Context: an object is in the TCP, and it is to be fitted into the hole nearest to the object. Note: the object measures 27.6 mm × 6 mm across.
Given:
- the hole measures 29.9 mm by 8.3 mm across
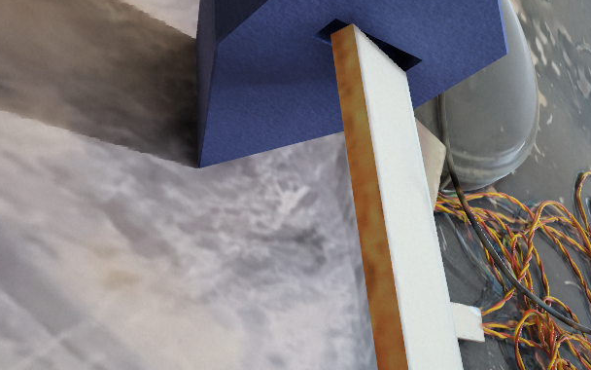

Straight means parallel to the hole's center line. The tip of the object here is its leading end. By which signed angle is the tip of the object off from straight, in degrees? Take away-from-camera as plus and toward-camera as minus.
-1.6°
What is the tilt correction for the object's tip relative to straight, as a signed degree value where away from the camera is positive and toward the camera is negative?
+1.6°
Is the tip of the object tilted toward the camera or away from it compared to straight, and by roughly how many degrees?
Toward the camera, 1.6°
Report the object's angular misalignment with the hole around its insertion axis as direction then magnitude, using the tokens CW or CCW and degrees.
CW 16.6
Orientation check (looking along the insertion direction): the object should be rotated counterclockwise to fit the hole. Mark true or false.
True
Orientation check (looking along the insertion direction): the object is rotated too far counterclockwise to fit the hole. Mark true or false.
False
